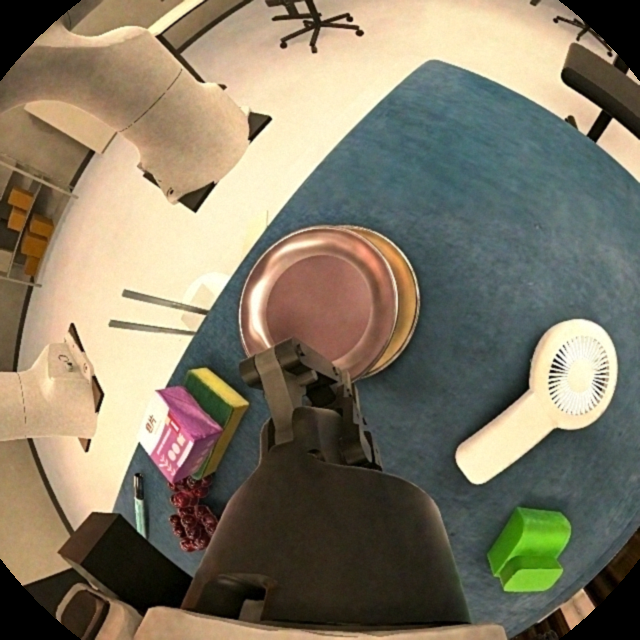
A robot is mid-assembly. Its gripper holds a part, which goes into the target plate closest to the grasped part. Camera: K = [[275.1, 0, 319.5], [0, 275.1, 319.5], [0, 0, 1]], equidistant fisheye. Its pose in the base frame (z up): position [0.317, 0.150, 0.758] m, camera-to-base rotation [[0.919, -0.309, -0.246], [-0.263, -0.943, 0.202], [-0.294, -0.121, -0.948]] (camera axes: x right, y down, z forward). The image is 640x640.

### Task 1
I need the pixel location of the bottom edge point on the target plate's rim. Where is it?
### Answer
(336, 379)

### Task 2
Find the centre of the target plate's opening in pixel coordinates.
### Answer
(336, 299)

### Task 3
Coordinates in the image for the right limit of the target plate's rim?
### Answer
(416, 295)

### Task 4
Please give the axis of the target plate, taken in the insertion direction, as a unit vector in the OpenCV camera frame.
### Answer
[0.29, 0.12, 0.95]

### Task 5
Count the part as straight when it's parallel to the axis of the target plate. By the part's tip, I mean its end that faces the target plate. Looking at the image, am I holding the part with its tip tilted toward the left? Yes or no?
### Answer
No

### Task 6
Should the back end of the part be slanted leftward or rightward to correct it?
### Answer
It should be slanted rightward.

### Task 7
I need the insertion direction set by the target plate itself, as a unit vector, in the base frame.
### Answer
[0.00, 0.00, -1.00]

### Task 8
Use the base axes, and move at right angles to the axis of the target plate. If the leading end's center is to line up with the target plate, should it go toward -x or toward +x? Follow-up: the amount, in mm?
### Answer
17.7 mm +x

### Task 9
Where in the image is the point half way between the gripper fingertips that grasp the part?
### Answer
(338, 388)

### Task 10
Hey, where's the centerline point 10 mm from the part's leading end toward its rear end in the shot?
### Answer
(310, 305)

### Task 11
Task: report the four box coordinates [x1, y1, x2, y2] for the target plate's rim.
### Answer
[266, 228, 415, 378]

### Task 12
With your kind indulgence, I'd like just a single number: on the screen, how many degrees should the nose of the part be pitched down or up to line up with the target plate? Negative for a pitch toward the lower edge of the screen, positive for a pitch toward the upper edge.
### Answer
+2.6°

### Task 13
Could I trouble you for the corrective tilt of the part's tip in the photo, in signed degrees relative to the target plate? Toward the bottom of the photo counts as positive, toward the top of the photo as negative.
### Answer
-2.6°

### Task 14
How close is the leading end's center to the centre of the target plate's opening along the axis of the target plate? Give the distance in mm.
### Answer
Unclear from this far: roughly 0 to 20 mm. A closer look would settle it.

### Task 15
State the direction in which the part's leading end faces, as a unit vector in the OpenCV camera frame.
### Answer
[0.35, 0.16, 0.92]

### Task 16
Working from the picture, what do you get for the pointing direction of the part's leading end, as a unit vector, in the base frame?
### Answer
[0.04, -0.06, -1.00]

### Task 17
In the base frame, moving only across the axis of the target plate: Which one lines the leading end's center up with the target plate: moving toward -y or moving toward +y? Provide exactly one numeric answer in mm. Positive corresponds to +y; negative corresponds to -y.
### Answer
3.1

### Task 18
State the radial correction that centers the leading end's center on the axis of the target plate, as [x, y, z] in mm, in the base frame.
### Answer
[17.7, 3.1, 0.0]

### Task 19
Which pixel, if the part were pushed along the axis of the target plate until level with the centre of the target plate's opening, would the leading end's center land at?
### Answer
(318, 309)

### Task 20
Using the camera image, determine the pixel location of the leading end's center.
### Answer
(315, 308)

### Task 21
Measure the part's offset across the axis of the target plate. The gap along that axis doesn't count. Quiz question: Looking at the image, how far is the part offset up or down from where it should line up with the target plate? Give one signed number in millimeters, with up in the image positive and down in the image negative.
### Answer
-7.8 mm

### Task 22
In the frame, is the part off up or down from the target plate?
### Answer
down

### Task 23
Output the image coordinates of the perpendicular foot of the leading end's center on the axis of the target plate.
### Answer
(333, 297)

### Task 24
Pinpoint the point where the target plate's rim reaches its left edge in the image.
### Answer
(266, 304)

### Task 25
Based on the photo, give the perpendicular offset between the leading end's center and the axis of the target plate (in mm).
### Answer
18.0
